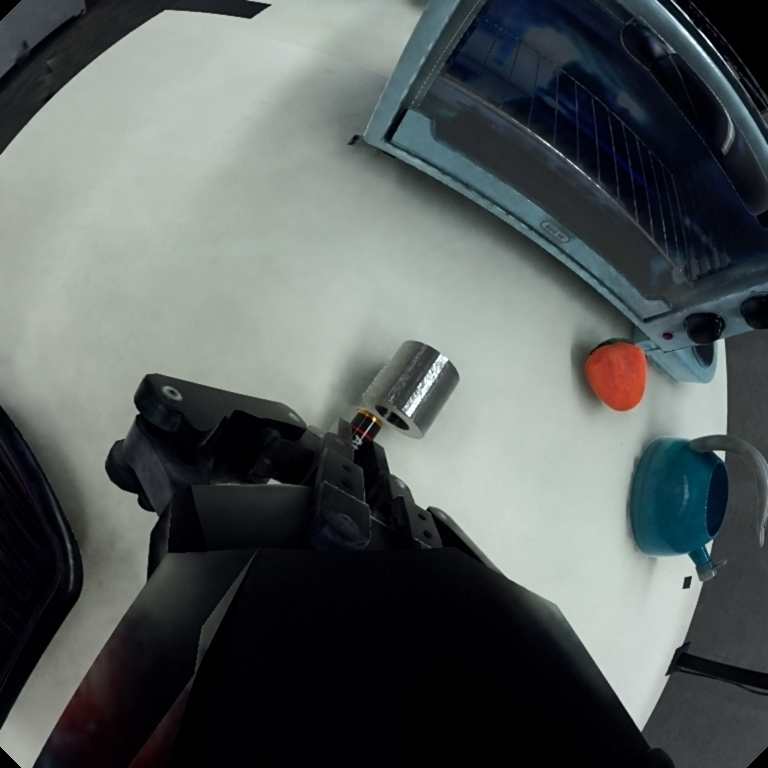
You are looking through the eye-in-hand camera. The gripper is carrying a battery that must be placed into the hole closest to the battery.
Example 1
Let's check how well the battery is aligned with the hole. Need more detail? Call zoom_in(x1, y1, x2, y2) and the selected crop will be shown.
zoom_in(330, 350, 460, 480)
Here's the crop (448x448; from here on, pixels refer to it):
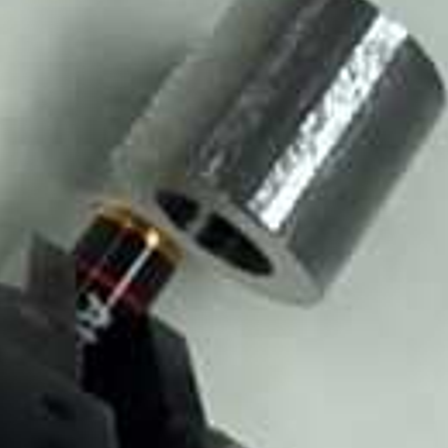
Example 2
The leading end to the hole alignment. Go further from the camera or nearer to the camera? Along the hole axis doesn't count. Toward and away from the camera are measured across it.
nearer
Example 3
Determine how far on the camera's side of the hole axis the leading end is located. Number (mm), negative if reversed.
-4
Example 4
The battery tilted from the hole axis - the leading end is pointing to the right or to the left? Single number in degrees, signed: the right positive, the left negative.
-1
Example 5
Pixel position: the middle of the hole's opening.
(213,234)
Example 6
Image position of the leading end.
(143,231)
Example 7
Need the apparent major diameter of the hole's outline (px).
142 px
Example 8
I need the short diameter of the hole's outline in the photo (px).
37 px
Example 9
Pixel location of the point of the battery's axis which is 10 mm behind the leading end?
(102,288)
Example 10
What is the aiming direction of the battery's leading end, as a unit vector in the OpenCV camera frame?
[0.55, -0.77, 0.32]
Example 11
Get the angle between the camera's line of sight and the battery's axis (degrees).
77°
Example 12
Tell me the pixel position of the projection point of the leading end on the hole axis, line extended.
(195,260)
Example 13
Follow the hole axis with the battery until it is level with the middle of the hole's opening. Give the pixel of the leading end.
(161,206)
